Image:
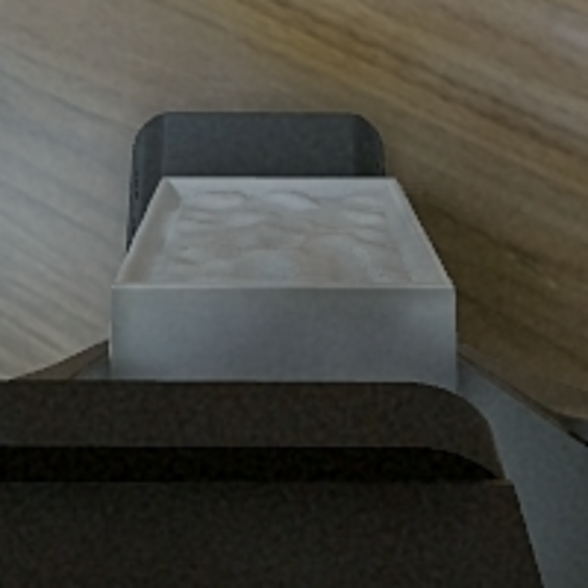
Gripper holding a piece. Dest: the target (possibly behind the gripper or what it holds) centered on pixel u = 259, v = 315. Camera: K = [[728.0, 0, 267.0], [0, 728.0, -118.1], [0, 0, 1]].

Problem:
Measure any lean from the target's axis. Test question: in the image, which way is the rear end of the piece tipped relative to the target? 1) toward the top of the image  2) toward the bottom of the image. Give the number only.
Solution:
2
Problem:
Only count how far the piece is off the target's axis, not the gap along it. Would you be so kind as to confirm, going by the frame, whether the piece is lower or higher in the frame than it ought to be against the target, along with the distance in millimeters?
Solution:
Higher, 5 mm
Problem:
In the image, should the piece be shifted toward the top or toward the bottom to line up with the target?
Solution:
Toward the bottom
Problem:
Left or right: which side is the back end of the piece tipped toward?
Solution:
Left
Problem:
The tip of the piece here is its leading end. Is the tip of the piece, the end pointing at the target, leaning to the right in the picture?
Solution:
Yes
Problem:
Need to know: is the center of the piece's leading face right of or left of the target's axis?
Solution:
right
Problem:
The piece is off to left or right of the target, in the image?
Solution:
Right
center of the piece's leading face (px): (278, 300)
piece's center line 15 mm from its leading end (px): (279, 336)
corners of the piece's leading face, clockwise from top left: (160, 176), (396, 177), (400, 427), (157, 426)
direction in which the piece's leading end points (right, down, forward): [0.00, 0.08, 1.00]
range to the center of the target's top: 19.7 cm
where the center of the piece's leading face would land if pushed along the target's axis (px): (276, 293)
